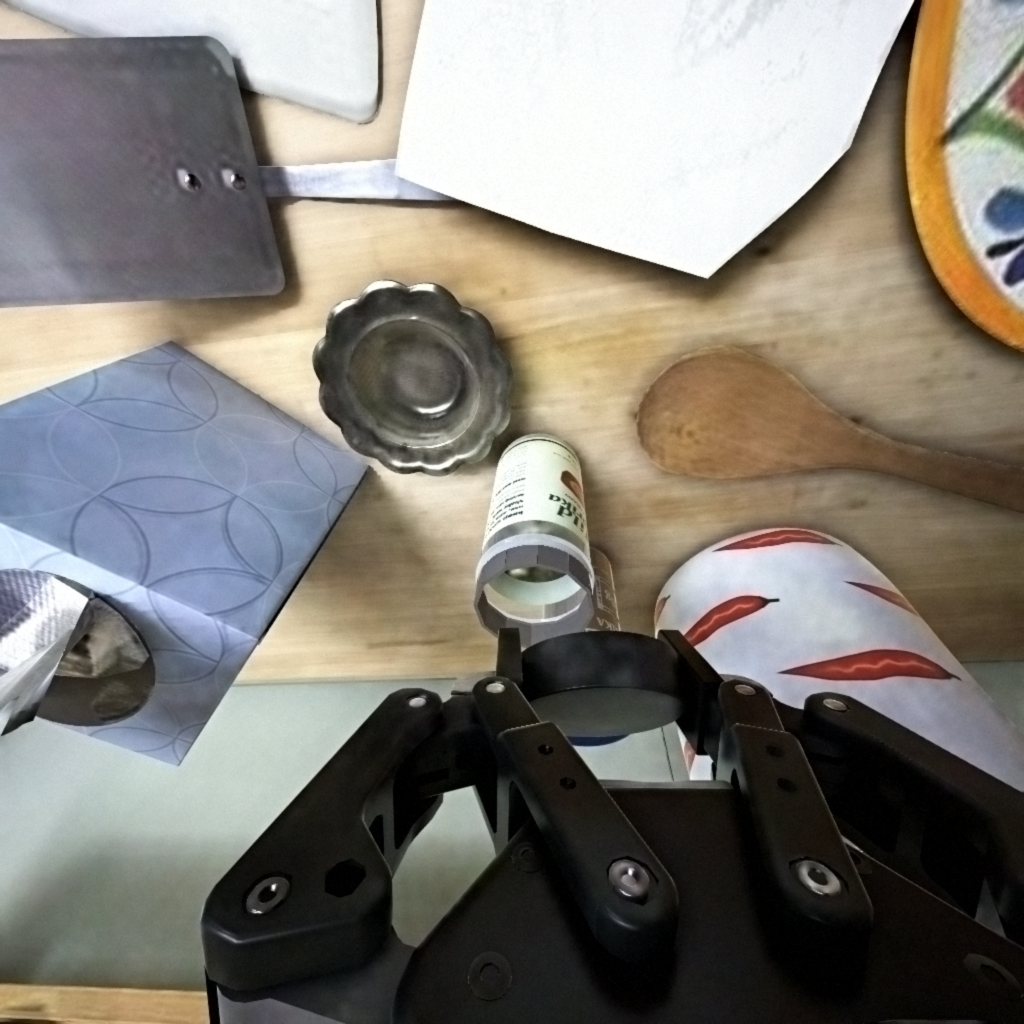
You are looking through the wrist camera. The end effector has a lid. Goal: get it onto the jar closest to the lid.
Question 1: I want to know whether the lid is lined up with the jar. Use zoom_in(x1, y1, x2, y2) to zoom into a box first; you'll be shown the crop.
zoom_in(400, 440, 830, 870)
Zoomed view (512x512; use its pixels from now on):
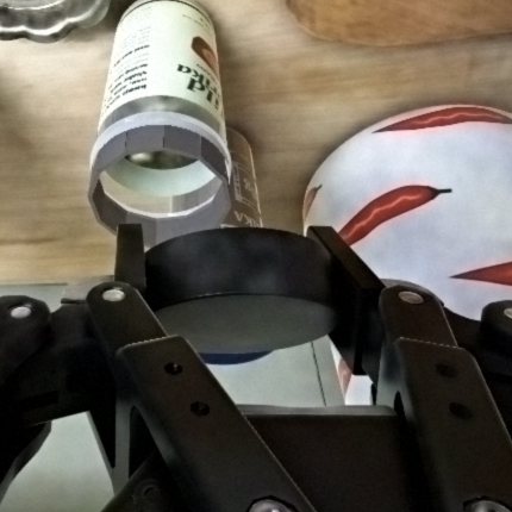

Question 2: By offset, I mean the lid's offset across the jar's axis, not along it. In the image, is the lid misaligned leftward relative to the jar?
No

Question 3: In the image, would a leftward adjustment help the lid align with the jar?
Yes

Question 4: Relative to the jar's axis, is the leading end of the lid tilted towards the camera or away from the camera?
towards

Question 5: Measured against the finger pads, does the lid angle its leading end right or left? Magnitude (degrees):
0°

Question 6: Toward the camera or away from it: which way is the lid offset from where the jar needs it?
Toward
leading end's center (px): (230, 267)
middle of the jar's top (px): (159, 201)
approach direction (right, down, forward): [0.06, -0.56, 0.82]
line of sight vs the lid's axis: 69°
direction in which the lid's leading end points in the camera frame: [0.00, -0.78, 0.63]
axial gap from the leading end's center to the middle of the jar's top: 27.8 mm
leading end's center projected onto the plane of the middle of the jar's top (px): (223, 192)
